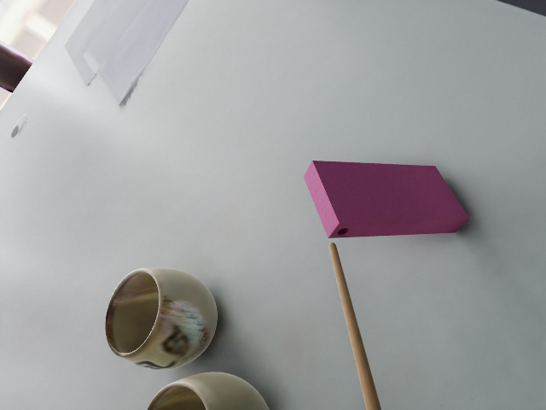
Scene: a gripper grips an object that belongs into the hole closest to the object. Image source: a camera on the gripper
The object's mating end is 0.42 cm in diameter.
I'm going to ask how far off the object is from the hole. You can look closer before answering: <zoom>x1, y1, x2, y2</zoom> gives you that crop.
<zoom>270, 210, 370, 310</zoom>
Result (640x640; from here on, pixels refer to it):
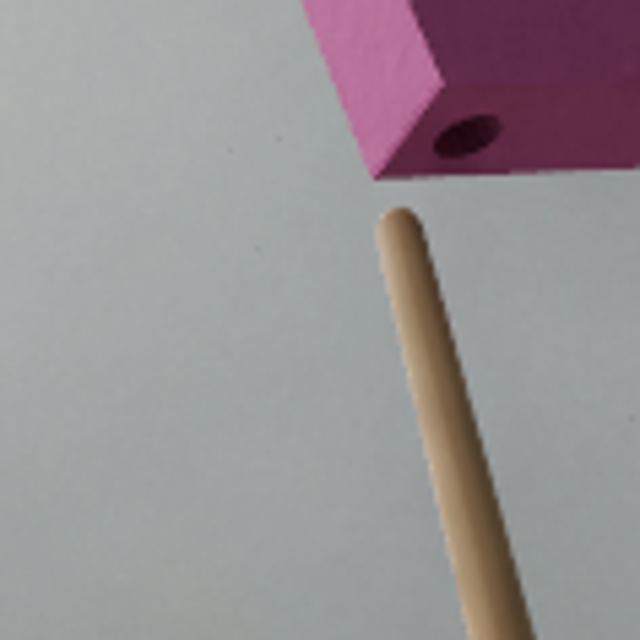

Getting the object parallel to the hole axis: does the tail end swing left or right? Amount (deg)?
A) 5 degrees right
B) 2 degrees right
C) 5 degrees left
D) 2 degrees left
A

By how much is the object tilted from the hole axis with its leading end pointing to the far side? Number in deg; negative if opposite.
16
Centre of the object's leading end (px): (395, 214)
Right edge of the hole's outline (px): (503, 122)
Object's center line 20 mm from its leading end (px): (444, 411)
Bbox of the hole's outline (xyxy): [433, 114, 503, 157]
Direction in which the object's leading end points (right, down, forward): [-0.08, -0.65, 0.75]
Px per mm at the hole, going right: 12.5
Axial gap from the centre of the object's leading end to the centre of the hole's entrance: 4.6 mm
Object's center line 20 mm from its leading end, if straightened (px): (484, 438)
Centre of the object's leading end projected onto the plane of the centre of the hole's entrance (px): (375, 166)
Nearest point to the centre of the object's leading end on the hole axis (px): (488, 184)
